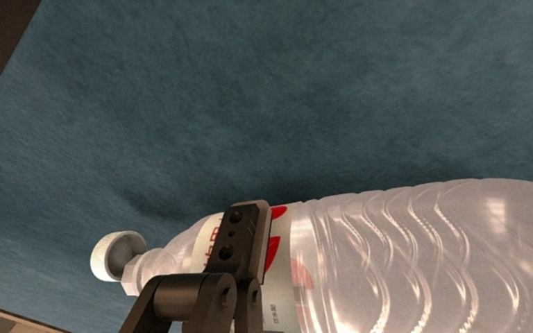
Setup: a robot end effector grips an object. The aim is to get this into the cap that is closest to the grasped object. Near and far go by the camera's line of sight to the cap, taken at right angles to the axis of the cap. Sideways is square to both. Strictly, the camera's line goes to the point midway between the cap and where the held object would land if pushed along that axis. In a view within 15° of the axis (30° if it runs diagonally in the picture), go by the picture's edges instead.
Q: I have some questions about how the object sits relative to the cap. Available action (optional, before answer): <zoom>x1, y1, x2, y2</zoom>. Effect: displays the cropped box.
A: <zoom>90, 183, 240, 333</zoom>
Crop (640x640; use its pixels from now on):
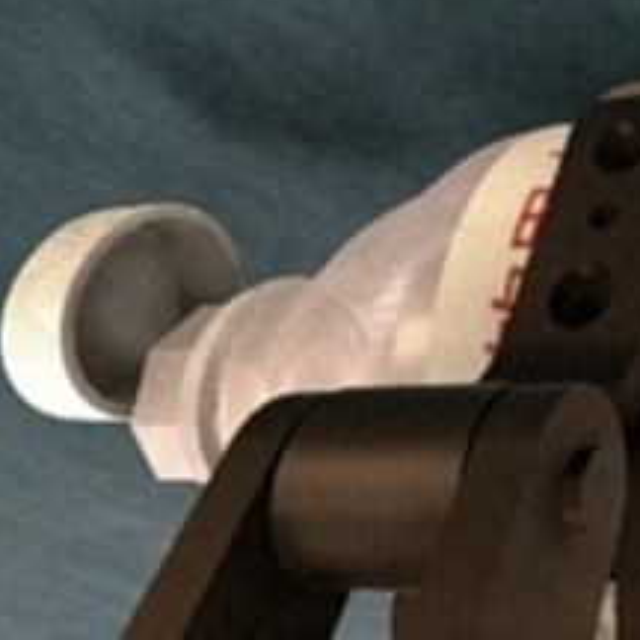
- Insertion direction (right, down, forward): [-0.94, 0.15, 0.32]

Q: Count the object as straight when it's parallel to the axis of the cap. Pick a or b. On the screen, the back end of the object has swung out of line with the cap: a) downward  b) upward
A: b

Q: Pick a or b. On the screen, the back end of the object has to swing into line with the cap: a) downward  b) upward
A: a
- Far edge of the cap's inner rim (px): [231, 309]
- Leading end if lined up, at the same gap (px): [170, 307]
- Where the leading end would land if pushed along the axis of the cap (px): [195, 391]
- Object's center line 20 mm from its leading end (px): [304, 387]
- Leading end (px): [206, 391]
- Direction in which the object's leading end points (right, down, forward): [-0.93, 0.18, 0.31]

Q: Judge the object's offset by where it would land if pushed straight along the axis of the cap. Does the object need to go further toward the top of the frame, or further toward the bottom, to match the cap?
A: Further toward the top

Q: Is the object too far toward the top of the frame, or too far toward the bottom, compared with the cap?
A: Too far toward the bottom
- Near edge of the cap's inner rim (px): [75, 305]

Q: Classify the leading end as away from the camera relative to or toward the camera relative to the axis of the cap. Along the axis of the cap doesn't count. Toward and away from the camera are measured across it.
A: Away
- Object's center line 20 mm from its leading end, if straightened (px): [305, 391]
